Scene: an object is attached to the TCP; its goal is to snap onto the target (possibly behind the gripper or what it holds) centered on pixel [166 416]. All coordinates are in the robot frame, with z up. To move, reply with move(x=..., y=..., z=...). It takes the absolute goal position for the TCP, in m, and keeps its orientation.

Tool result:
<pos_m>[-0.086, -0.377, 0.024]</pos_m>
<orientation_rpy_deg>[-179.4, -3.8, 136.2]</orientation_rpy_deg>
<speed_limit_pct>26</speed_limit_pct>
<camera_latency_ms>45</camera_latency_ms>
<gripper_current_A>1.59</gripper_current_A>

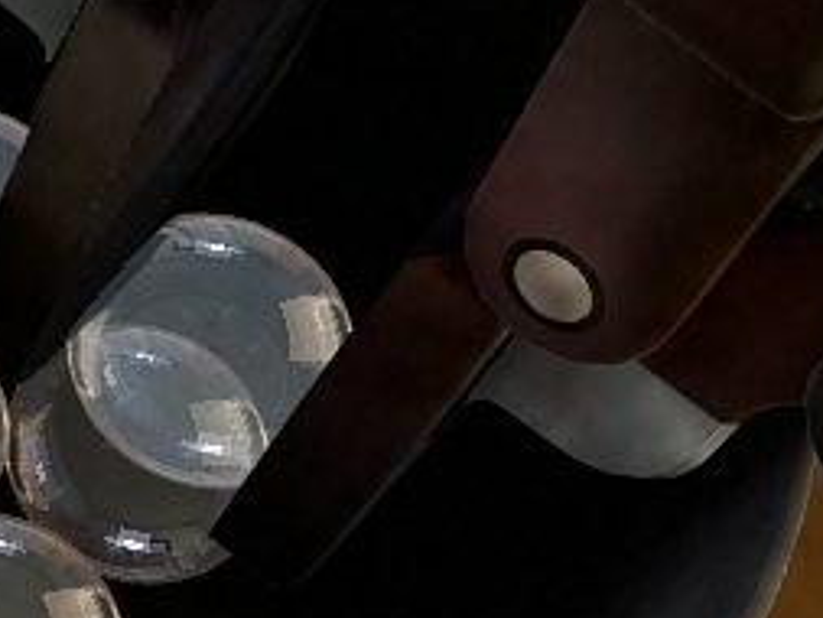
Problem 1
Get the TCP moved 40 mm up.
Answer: move(x=-0.086, y=-0.377, z=0.064)
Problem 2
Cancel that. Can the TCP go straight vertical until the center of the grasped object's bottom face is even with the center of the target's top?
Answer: move(x=-0.086, y=-0.377, z=0.019)
